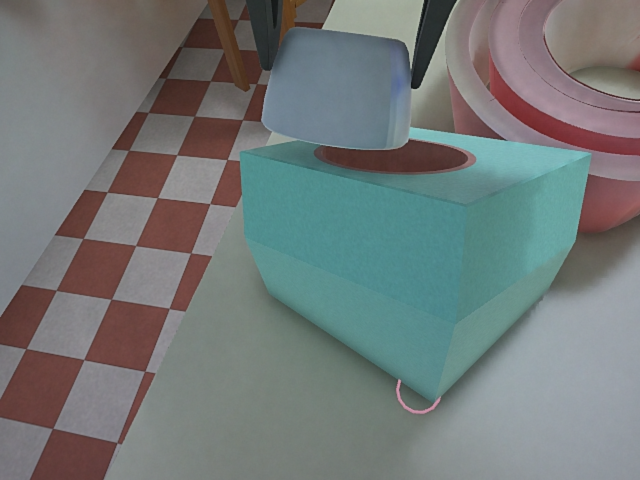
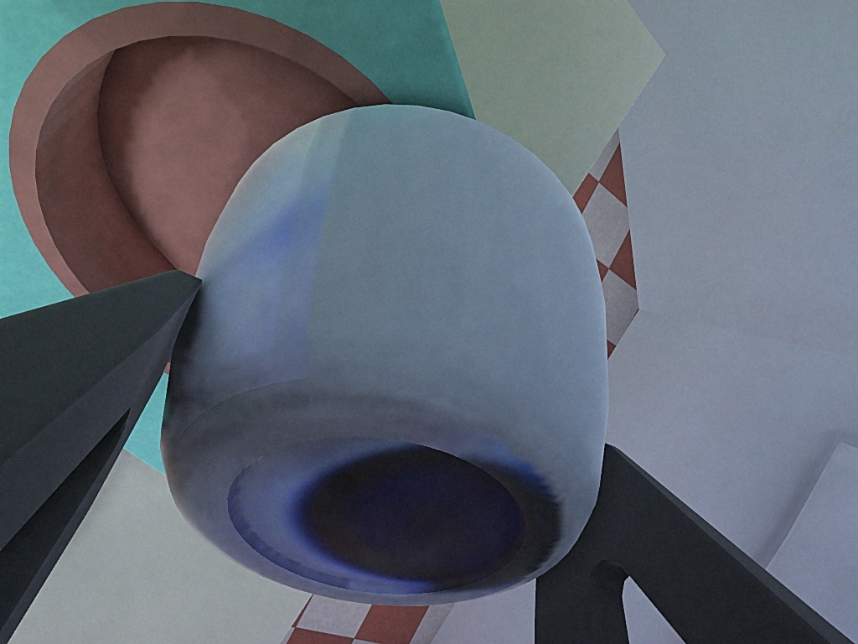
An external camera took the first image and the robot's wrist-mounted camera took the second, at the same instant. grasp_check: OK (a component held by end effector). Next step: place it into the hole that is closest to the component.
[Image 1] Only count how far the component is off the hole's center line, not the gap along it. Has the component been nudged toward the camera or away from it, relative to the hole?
Toward it

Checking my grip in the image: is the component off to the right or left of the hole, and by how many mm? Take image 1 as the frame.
Left, 25.4 mm

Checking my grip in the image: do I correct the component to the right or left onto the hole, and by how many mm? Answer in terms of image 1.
Right, 25.4 mm

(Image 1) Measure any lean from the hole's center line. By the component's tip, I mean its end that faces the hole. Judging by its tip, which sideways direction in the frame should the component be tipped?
Right

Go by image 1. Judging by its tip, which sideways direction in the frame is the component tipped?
Left

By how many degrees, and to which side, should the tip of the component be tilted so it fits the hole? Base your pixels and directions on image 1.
7.0° to the right
